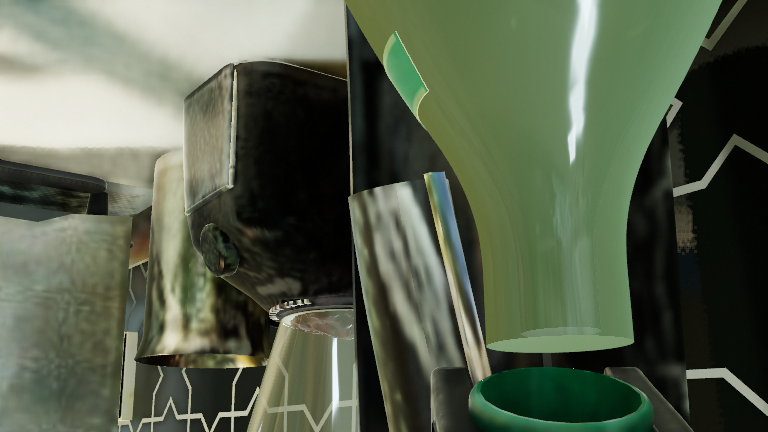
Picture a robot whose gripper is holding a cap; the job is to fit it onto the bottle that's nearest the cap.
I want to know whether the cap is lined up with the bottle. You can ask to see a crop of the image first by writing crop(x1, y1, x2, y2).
crop(440, 182, 690, 432)
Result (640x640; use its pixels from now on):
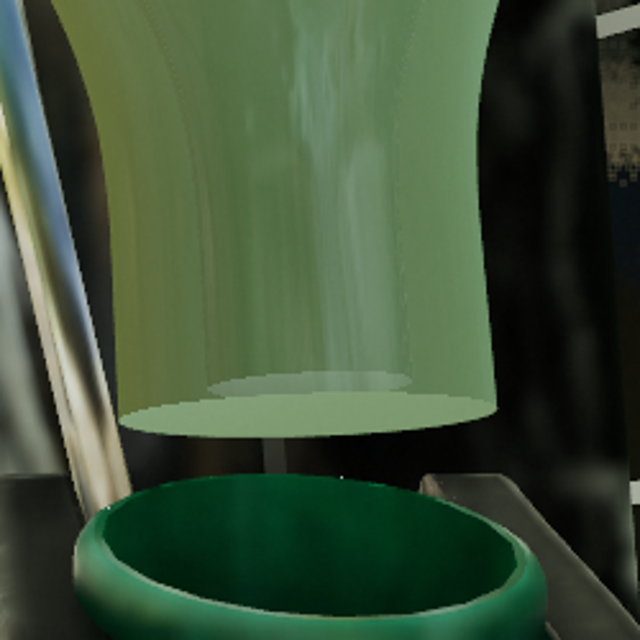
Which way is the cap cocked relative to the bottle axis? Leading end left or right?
right
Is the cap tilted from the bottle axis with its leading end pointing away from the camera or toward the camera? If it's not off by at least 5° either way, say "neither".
toward
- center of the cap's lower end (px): (306, 539)
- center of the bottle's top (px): (304, 416)
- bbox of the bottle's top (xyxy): [117, 392, 496, 437]
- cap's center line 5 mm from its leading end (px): (304, 611)
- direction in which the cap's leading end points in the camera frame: [0.00, -0.99, -0.13]
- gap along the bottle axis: 8.2 mm
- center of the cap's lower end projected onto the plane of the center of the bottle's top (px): (298, 418)
